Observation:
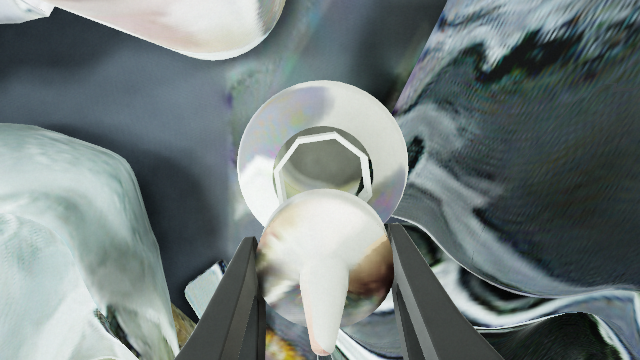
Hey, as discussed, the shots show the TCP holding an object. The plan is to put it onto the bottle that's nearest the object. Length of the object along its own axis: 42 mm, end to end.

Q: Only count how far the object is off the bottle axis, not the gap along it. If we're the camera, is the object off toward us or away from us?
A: away from us
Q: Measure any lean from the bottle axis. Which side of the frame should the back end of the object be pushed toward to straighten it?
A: Right
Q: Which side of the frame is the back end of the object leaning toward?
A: Left
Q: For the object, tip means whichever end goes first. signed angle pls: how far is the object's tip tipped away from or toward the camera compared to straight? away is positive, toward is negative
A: -7°
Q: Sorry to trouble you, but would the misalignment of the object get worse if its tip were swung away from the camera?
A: No
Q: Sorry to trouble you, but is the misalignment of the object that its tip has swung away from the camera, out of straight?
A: No
